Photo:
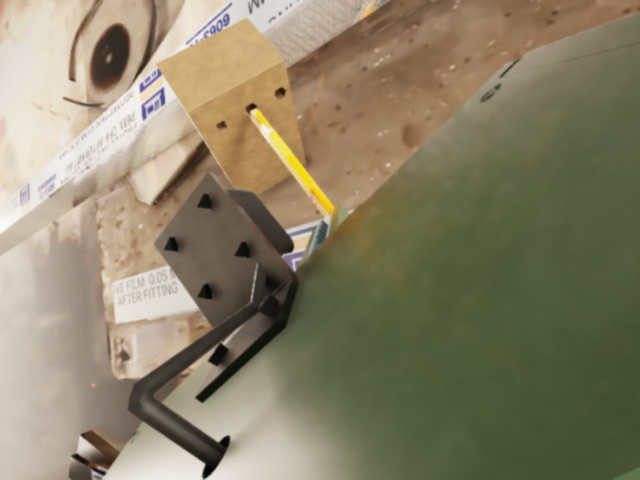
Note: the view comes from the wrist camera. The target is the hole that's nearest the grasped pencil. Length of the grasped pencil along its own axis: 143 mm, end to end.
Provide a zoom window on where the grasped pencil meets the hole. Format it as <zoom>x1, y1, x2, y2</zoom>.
<zoom>200, 60, 300, 160</zoom>
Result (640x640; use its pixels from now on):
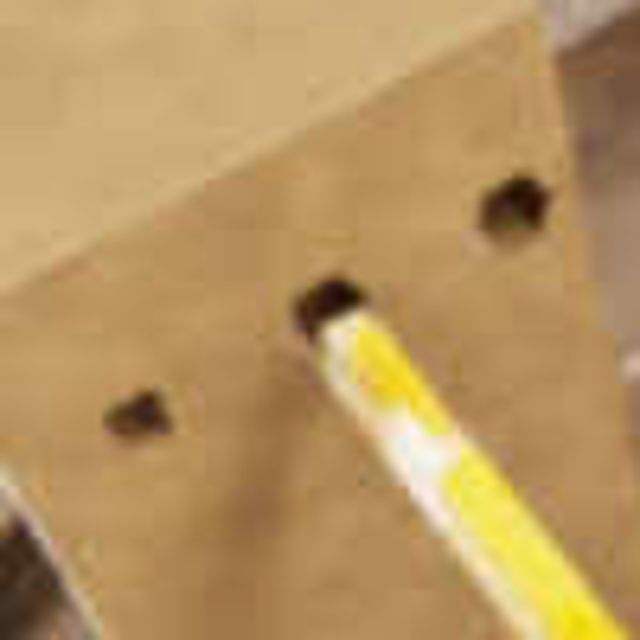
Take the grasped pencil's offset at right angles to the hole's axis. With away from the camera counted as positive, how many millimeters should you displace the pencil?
4 mm
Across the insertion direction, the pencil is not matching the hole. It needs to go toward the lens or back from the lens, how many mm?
Back from the lens, 4 mm.
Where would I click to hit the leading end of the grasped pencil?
(348, 343)
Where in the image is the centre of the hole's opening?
(327, 317)
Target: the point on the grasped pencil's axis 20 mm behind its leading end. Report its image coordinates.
(442, 468)
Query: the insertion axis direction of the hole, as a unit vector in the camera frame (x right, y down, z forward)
[-0.54, -0.76, 0.36]
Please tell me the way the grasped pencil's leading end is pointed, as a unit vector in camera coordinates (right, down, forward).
[-0.55, -0.76, 0.35]
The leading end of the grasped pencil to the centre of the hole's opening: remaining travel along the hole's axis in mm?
9 mm
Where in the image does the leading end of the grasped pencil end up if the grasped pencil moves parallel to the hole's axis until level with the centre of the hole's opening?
(309, 292)
